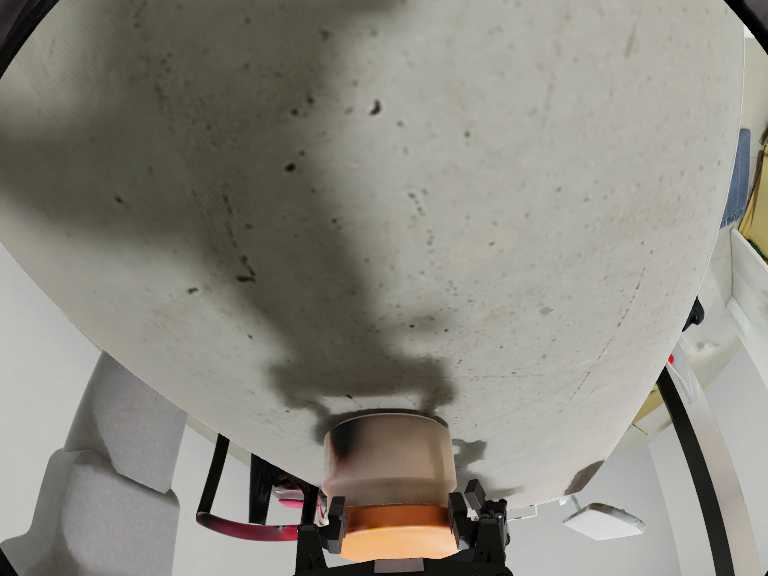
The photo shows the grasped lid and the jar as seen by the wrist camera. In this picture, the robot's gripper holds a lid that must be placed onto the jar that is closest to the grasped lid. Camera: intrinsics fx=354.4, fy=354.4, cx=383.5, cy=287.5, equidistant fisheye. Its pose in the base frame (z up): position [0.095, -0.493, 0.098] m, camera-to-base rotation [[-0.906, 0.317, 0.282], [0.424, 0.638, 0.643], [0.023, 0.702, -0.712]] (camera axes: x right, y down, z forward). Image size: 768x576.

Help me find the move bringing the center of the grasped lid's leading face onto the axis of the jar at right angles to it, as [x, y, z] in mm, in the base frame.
[5.2, -2.3, 0.0]

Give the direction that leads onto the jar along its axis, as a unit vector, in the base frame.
[0.00, 0.00, -1.00]

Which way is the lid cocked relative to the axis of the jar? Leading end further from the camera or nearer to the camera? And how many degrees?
13° further

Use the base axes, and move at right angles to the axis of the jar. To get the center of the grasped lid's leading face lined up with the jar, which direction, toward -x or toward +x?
+x

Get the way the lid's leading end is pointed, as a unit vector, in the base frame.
[0.09, 0.20, -0.97]

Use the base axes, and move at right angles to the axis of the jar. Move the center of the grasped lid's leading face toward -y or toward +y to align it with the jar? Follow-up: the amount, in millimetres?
2.3 mm -y

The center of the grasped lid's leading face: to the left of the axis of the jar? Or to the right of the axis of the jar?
Right

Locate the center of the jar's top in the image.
(390, 514)

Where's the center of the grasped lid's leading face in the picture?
(399, 530)

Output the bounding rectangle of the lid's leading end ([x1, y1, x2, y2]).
[329, 505, 468, 548]

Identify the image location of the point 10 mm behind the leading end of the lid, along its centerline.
(400, 544)

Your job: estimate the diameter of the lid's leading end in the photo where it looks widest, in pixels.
138

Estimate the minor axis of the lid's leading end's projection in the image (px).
43

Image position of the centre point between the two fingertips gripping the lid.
(397, 510)

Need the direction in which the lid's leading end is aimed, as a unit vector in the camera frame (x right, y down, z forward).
[-0.02, -0.52, 0.85]

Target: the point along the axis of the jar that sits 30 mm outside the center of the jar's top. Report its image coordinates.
(391, 556)

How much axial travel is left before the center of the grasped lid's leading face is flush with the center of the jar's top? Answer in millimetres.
12.0 mm

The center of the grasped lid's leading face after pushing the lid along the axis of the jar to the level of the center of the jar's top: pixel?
(398, 513)
